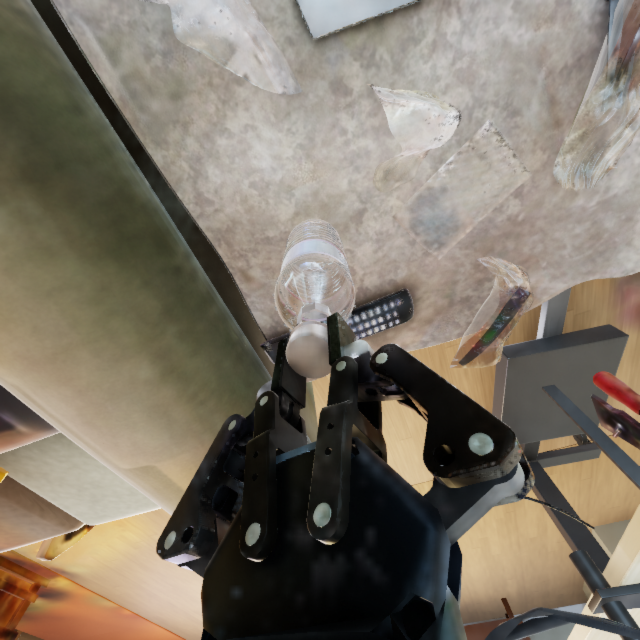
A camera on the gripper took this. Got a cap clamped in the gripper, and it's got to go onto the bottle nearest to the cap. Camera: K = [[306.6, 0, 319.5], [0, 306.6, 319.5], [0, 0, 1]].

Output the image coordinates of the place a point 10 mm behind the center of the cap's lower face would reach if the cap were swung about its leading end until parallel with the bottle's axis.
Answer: [315, 355]
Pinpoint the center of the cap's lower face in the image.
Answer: [314, 344]
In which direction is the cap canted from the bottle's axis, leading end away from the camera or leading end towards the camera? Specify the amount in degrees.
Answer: away, 5°
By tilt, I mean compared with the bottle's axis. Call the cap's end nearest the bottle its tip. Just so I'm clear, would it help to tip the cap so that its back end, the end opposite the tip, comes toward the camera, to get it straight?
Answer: No
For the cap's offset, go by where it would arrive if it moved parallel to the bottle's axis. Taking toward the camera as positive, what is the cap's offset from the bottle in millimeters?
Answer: 9 mm
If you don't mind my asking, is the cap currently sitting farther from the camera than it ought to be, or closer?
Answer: closer
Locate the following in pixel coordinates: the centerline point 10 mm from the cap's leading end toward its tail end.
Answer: [311, 353]
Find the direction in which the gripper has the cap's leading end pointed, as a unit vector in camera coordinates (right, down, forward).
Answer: [0.19, -0.43, 0.88]
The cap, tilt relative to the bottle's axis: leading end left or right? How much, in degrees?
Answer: right, 13°
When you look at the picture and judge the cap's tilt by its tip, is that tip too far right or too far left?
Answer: The tip is too far right.
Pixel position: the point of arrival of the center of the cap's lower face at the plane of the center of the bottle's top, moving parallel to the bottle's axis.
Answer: [314, 313]
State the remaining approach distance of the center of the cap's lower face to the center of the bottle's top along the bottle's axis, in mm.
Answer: 36 mm
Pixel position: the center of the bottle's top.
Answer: [315, 324]
